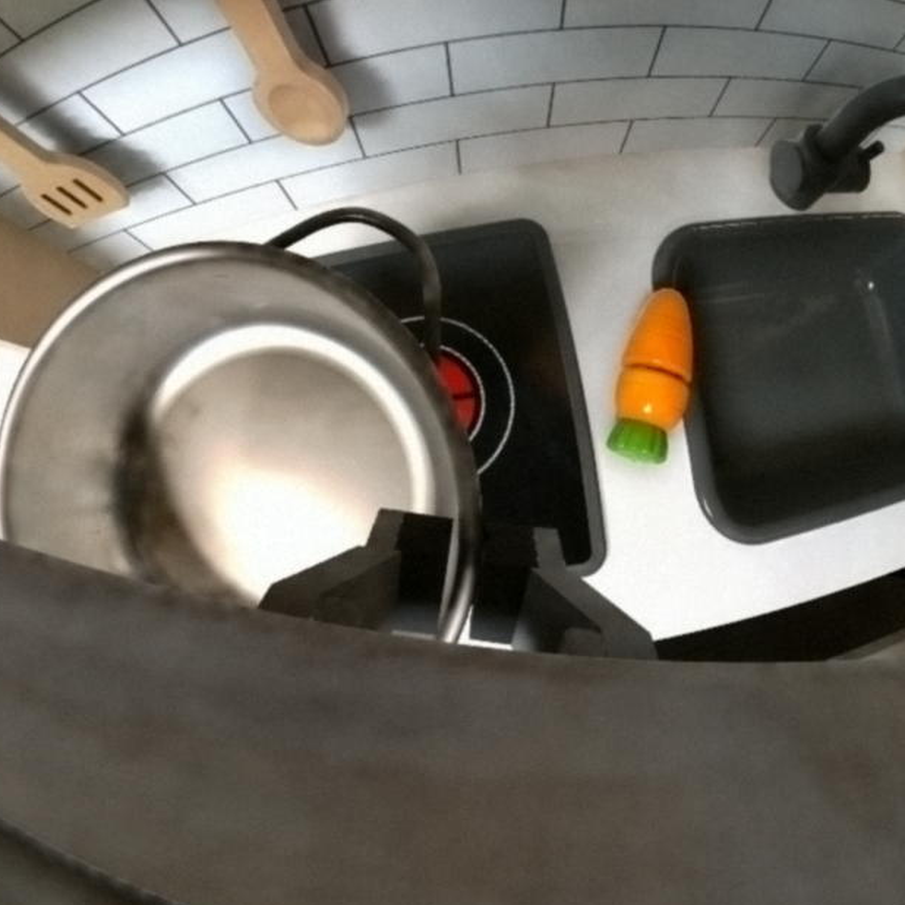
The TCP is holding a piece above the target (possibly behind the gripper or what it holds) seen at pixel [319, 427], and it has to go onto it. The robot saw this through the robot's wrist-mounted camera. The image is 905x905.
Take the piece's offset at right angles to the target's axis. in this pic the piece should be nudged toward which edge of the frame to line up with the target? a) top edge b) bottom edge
a
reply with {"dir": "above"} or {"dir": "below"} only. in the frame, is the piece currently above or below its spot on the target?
{"dir": "below"}
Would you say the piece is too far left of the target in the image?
No
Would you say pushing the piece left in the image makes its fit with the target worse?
No
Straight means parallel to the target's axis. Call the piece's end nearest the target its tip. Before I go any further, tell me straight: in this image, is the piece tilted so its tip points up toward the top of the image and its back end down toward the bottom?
Yes
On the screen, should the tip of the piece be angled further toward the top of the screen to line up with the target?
No
